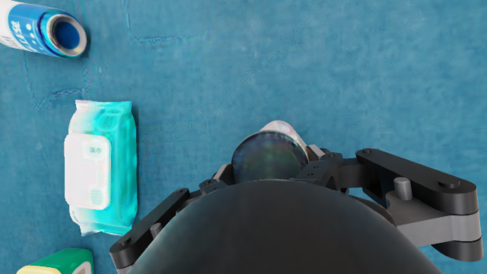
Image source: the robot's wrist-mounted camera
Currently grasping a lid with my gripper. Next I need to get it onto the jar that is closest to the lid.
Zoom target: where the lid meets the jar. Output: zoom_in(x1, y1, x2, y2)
zoom_in(200, 90, 350, 240)
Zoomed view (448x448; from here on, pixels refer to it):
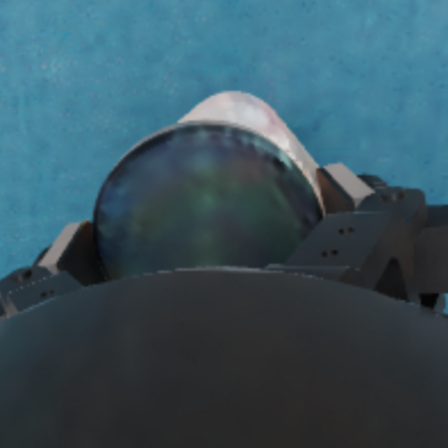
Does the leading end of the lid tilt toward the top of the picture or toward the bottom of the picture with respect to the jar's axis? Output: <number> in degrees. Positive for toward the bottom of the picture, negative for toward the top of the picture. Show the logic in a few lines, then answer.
Leading end at (207, 228)
10 mm back along its center line: (207, 239)
If it were straight, that would be at (207, 234)
The difference has a component of 5.0 px toward the bottom of the picture
At about 3.44 px/mm, that's 5.0 / 3.44 = 1.5 mm
Its rear end leans asin(1.5 / 10) = 9° that way, so its leading end points toward the top of the picture
Answer: -9
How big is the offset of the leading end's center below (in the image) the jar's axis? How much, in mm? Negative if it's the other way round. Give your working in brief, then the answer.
Leading end at (207, 228), jar at (226, 214)
Gap along the axis ≈ 20.4 mm
Pushed straight on, it lands at (207, 216)
Its miss has a component of 2.0 px toward the bottom of the picture
Scale that way ≈ 2.93 px/mm
Offset = 2.0 / 2.93 = 0.7 mm
Answer: +0.7
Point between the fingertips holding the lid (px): (207, 226)
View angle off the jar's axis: 10°
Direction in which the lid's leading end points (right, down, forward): [0.12, -0.19, 0.97]
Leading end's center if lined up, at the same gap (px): (228, 226)
